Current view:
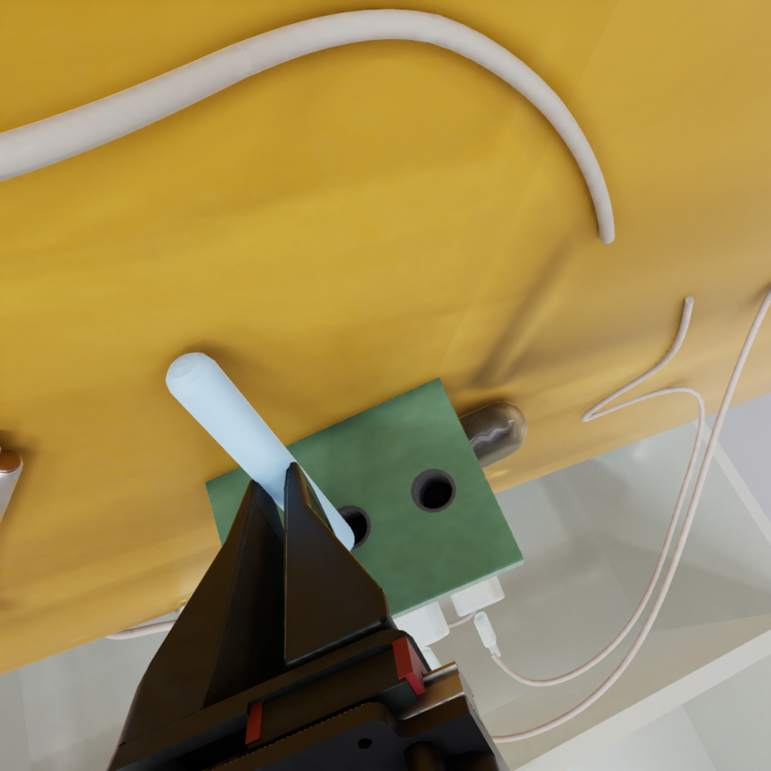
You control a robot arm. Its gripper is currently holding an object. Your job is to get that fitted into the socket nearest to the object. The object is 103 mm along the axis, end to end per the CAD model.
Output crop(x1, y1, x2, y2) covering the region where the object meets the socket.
crop(280, 500, 410, 630)
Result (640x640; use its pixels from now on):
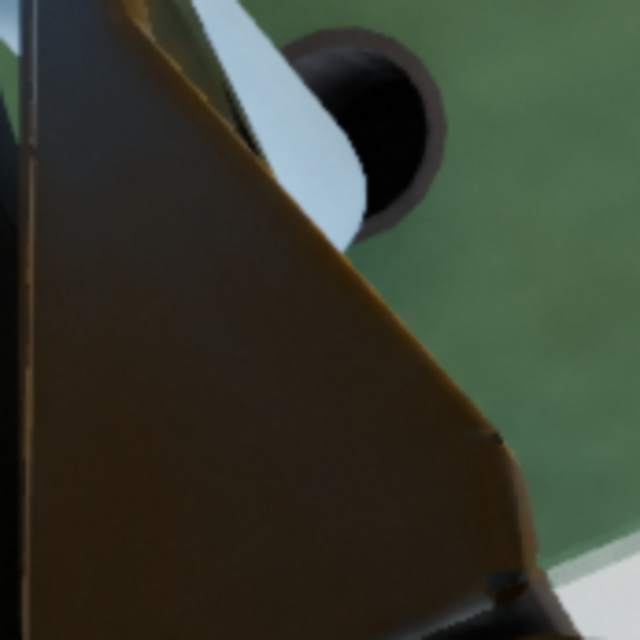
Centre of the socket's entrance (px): (339, 134)
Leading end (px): (296, 215)
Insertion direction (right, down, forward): [0.20, 0.33, 0.92]
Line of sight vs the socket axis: 16 degrees
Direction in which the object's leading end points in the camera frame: [0.33, 0.63, 0.71]
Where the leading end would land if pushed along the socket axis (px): (315, 220)
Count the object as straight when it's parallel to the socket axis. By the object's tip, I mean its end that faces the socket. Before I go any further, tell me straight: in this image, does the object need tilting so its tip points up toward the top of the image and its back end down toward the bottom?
Yes
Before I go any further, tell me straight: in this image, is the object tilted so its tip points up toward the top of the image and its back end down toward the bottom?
No
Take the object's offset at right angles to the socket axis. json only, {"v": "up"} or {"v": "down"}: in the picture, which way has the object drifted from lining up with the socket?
{"v": "down"}
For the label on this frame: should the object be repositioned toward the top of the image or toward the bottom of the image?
Top
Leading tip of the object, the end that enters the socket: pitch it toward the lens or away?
Away
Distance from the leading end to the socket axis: 6.8 mm
